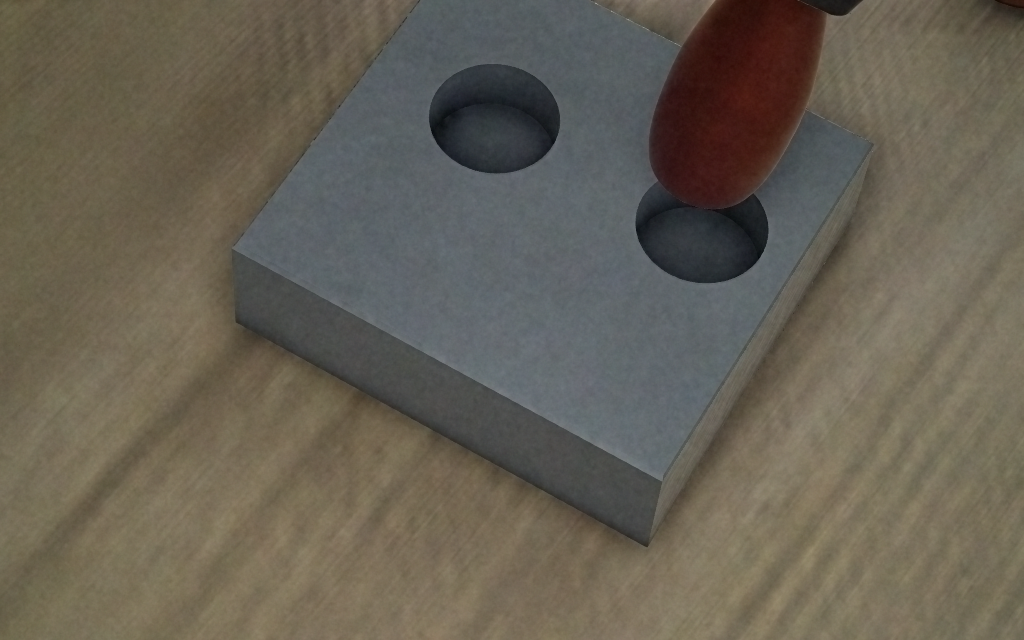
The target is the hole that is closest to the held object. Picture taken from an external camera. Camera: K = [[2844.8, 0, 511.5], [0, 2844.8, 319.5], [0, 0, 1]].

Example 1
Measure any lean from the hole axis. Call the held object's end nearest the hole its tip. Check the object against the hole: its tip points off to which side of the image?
Left
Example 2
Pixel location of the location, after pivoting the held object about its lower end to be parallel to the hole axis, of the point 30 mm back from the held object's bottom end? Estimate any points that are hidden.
[731, 35]
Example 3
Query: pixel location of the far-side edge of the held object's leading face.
[715, 111]
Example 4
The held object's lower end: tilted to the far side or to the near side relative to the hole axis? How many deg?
far side, 1°
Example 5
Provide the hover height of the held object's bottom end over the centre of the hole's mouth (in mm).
17.5 mm
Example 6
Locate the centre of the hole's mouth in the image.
[702, 225]
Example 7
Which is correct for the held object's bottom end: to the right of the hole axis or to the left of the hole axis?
left
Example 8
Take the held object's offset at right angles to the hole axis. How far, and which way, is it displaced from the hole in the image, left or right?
1.6 mm left
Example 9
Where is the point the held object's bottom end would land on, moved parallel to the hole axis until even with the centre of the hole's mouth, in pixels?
[690, 225]
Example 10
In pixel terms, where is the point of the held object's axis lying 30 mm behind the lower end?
[759, 44]
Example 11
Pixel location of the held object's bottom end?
[704, 160]
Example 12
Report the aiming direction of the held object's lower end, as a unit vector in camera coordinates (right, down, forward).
[-0.18, 0.46, 0.87]
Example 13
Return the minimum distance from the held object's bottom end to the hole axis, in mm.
1.6 mm
